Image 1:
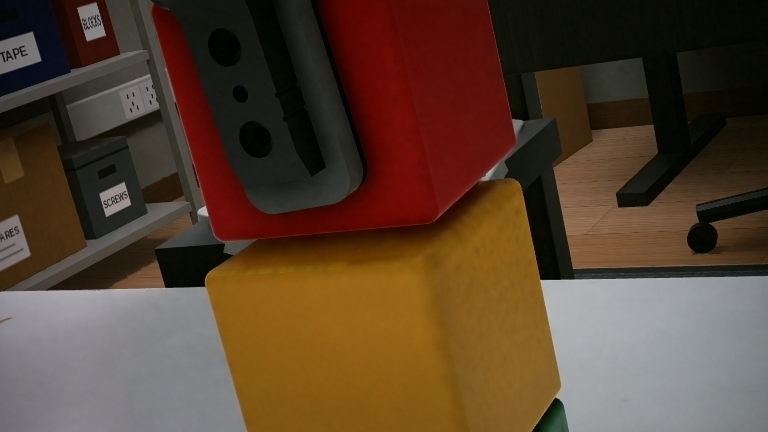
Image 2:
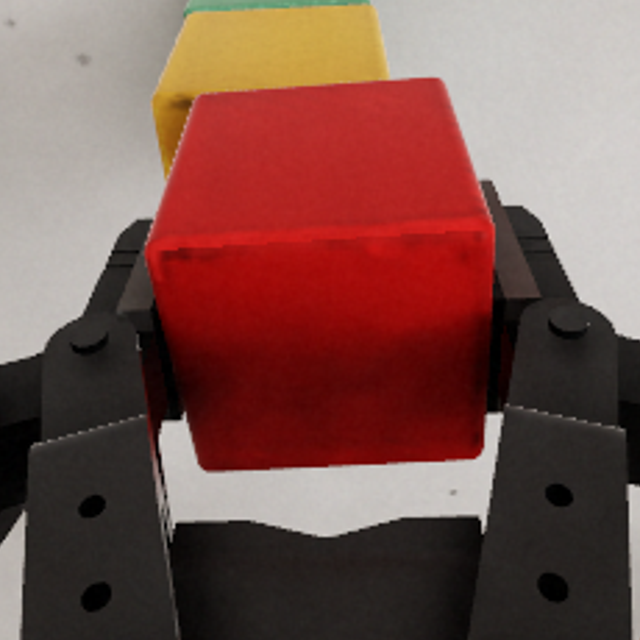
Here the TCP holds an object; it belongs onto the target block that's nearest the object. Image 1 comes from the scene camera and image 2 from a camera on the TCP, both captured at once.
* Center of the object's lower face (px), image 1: [372, 195]
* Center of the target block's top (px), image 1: [365, 222]
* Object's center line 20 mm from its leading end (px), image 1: [348, 98]
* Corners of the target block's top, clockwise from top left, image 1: [198, 274], [321, 192], [520, 174], [423, 261]
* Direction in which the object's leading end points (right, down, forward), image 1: [0.23, 0.94, 0.26]
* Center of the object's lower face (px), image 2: [327, 186]
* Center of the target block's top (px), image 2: [279, 195]
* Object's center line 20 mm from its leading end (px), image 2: [328, 250]
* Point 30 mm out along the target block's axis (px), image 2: [271, 296]
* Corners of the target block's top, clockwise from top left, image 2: [148, 99], [392, 88], [392, 277], [183, 285]
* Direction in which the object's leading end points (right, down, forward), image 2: [0.01, -0.50, 0.86]
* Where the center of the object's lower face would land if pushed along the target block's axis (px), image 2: [327, 180]
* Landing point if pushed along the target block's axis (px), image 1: [374, 206]
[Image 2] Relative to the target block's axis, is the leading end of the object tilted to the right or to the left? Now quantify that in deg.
0.2 degrees right
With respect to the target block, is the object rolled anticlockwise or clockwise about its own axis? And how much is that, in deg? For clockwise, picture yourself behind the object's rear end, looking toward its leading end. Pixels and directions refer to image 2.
1.9 degrees anticlockwise
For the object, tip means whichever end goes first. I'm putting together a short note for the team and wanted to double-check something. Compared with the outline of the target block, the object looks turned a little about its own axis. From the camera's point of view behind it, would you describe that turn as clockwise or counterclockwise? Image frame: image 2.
Counterclockwise
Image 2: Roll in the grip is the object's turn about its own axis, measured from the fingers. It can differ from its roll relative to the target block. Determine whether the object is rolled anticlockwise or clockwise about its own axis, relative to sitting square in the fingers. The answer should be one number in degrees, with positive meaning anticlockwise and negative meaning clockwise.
1.8
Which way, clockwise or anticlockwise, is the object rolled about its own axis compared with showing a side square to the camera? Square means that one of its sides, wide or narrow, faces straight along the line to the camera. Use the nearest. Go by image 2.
Anticlockwise
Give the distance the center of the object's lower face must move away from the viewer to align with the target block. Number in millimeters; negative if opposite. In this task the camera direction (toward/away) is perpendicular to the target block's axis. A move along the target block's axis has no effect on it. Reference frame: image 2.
3.9
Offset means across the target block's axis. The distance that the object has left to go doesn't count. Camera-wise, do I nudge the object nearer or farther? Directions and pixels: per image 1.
nearer
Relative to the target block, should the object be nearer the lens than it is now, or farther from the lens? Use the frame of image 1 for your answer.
Nearer
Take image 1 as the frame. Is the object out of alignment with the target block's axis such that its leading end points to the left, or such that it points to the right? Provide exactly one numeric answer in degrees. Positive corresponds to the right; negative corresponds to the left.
0.3
